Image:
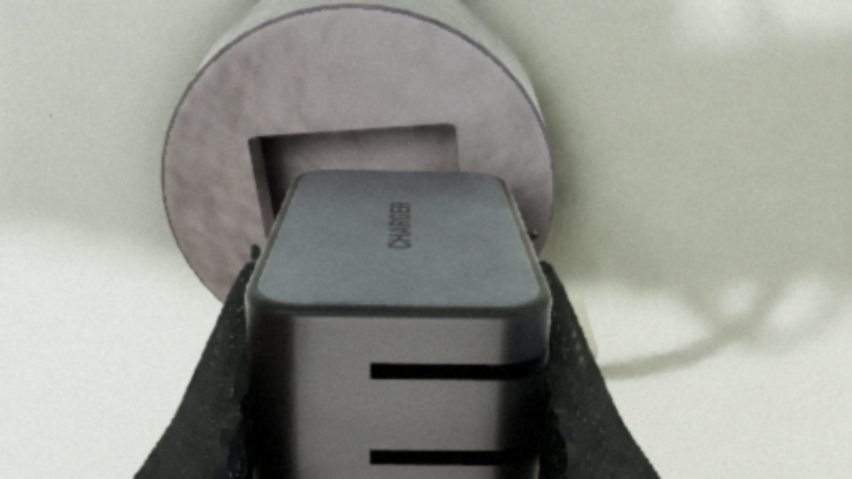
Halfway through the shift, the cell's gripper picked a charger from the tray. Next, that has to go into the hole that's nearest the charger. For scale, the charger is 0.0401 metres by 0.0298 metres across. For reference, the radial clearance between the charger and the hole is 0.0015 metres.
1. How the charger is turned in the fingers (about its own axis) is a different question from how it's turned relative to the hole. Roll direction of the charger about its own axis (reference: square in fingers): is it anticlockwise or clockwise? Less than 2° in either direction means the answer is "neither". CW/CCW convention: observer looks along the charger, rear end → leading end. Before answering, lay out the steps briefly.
Across its leading end, its midline runs from (314, 239) to (484, 242)
Square in the fingers, that would run from (314, 241) to (484, 241)
So it's rolled about 1° clockwise
So: neither
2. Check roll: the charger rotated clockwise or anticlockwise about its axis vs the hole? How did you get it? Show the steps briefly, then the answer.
Across its leading end, its midline runs from (314, 239) to (484, 242)
Matched to the hole, that would run from (315, 247) to (484, 234)
So it's rolled about 6° clockwise
So: Clockwise
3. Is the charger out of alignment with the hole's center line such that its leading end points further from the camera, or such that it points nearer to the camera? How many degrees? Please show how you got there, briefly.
Leading end at (399, 241)
50 mm back along its center line: (398, 357)
If it were straight, that would be at (394, 408)
The difference has a component of 48.2 px nearer to the camera
At about 5.33 px/mm, that's 48.2 / 5.33 = 9.0 mm
Its rear end leans asin(9.0 / 50) = 10° that way, so its leading end points further from the camera
So: Further, 10°
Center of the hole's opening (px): (359, 200)
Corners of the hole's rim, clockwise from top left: (246, 137), (455, 122), (463, 259), (271, 271)
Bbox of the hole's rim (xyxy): [246, 122, 463, 271]
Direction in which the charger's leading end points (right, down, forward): [-0.02, -0.34, 0.94]
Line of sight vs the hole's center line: 28°
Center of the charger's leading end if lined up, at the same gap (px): (354, 240)
